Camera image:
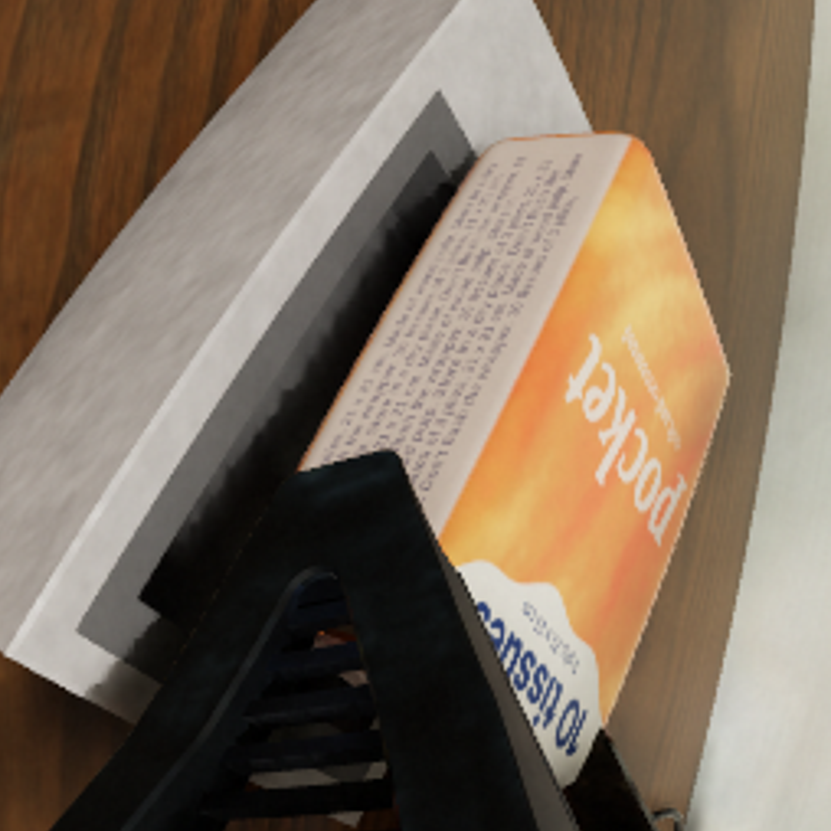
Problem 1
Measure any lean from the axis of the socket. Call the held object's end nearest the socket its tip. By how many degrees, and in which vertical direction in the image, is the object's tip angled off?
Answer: 4° down
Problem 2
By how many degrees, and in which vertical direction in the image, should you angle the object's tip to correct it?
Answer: 4° up
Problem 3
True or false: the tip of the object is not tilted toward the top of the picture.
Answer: True
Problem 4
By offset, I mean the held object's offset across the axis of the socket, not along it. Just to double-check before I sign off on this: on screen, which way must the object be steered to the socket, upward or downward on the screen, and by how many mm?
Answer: Downward, 3.7 mm
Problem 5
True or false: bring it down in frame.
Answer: True
